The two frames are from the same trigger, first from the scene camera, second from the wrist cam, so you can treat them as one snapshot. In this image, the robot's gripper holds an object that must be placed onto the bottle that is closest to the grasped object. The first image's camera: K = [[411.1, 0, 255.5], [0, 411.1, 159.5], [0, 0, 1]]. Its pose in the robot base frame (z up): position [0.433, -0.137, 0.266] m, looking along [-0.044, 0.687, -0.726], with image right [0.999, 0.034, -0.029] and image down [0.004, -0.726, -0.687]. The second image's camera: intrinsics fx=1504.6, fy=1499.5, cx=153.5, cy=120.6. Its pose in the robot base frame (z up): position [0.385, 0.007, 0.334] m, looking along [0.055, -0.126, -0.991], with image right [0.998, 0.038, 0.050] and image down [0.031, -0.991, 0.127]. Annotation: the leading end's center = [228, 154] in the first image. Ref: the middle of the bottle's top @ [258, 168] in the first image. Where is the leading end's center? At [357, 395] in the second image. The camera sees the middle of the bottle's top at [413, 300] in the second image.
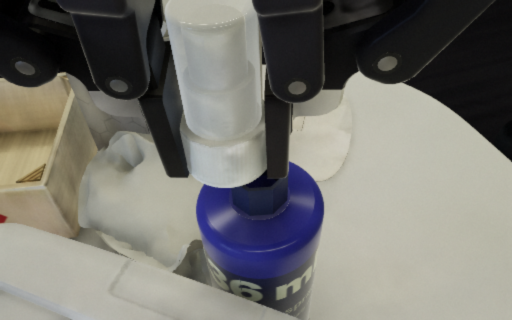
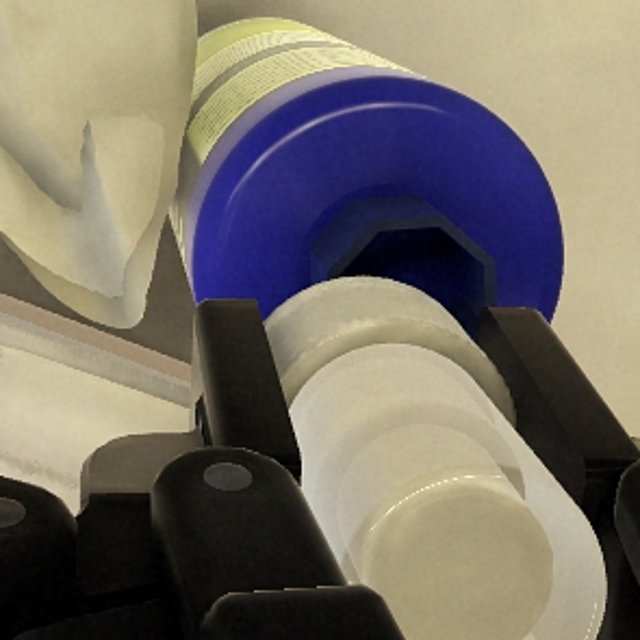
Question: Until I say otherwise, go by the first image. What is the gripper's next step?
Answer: Move the object 9.8 mm right and 6.6 mm to the far side. Then push it straight on.
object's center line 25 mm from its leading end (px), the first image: [221, 92]
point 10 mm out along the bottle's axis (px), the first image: [257, 148]
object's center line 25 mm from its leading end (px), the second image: [405, 477]
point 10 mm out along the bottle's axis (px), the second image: [432, 321]
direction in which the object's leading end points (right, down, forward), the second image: [-0.05, -0.13, 0.99]
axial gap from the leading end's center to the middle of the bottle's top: 14.7 mm
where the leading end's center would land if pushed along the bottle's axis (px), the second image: [335, 358]
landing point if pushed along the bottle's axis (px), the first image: [231, 184]
